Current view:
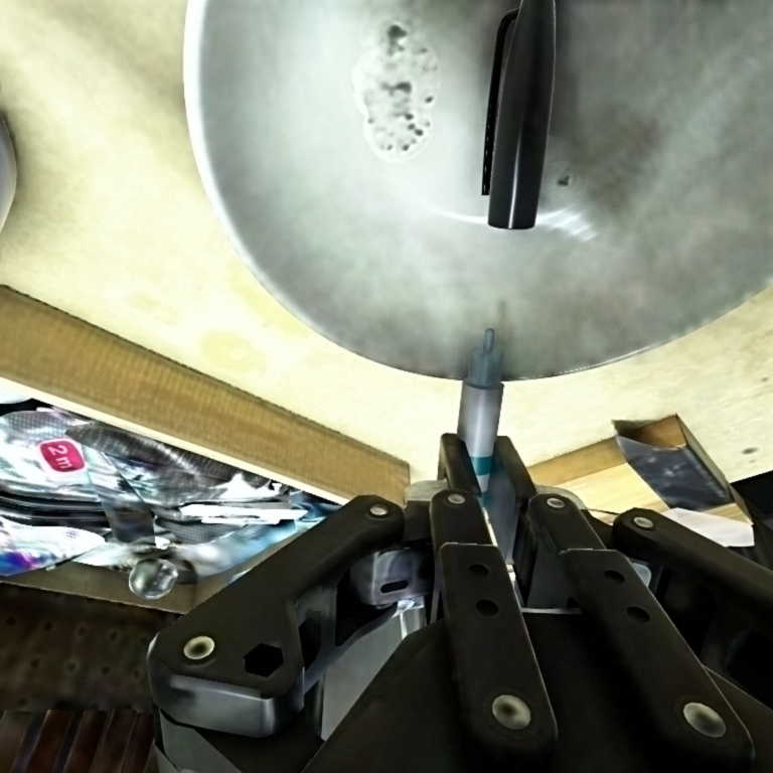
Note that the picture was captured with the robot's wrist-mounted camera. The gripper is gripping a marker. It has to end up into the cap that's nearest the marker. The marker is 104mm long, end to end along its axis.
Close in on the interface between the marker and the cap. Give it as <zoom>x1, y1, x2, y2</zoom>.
<zoom>340, 140, 650, 450</zoom>
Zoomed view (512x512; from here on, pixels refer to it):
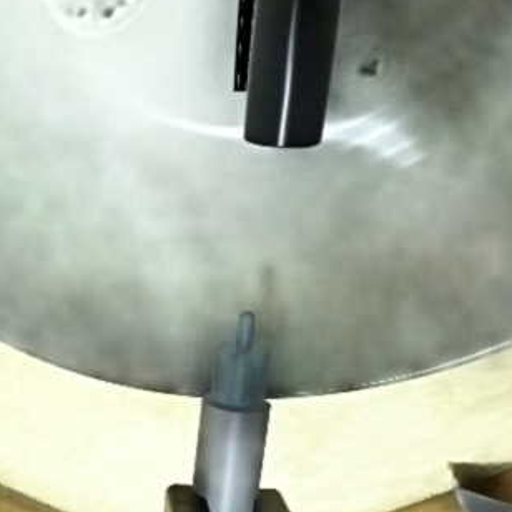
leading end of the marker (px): [247, 310]
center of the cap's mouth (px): [281, 141]
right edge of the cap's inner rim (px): [316, 143]
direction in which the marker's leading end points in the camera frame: [0.06, -0.95, -0.32]
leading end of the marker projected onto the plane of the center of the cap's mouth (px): [266, 142]
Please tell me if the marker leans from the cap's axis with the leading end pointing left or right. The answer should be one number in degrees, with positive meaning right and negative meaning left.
1
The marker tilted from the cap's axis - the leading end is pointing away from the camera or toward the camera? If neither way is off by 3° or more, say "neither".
away
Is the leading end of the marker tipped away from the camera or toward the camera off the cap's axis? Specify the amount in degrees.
away, 9°
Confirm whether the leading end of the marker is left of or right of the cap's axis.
left
